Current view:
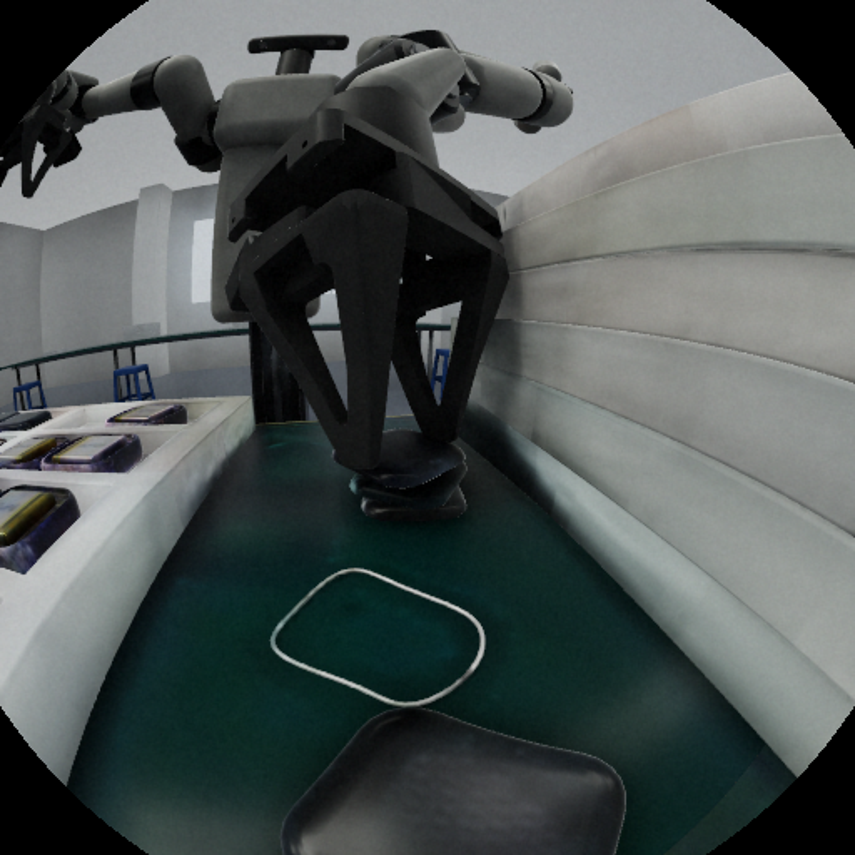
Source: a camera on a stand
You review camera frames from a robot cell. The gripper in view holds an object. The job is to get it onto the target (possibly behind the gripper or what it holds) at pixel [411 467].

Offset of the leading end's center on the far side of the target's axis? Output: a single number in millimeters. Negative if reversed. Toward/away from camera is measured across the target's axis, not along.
-4

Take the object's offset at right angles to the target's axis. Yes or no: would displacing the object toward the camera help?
No

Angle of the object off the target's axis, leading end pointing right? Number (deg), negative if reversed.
-5

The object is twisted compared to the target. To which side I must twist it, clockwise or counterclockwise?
Counterclockwise

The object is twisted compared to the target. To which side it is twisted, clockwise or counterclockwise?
Clockwise

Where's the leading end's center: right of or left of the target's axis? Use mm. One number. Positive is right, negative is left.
-4

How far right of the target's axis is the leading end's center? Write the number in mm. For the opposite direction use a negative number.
-4

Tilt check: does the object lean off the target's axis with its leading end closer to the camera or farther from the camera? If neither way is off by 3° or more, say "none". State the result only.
none

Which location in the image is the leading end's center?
[400, 456]

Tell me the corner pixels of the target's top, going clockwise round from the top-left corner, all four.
[345, 479], [395, 443], [468, 455], [435, 500]

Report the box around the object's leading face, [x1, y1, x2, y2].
[331, 434, 464, 487]

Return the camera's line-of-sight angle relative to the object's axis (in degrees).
68°

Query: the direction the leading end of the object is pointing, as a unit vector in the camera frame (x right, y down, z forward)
[-0.11, 0.95, 0.30]

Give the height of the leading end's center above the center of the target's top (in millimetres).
6 mm

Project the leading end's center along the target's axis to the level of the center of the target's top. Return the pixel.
[400, 471]
